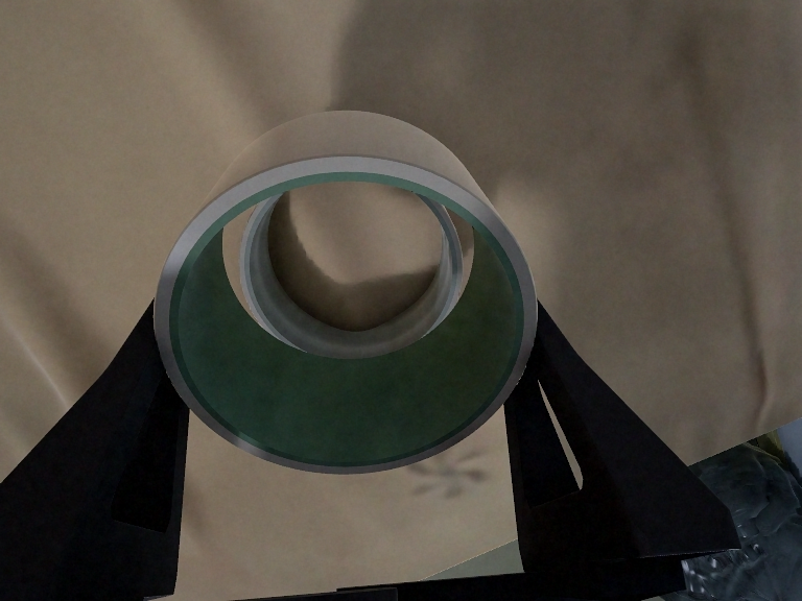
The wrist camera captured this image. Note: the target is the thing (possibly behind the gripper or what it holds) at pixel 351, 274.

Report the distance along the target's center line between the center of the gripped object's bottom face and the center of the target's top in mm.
32.6 mm

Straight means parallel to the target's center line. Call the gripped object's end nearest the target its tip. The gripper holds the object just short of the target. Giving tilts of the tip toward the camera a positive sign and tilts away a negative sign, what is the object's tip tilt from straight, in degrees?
+7°

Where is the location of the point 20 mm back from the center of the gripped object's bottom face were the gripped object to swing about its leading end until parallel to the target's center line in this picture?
(347, 280)

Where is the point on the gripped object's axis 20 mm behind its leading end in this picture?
(351, 289)

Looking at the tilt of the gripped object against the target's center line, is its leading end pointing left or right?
Left

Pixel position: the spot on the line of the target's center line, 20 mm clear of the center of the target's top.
(348, 293)

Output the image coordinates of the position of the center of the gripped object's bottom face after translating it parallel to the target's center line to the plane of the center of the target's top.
(356, 231)

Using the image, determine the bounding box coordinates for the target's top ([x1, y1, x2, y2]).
[237, 159, 462, 371]

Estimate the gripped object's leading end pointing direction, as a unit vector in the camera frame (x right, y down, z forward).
[-0.09, -0.50, 0.86]

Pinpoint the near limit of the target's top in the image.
(372, 160)

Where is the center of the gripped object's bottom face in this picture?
(351, 258)

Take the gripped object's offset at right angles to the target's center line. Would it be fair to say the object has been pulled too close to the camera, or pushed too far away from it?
pulled

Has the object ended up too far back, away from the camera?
No
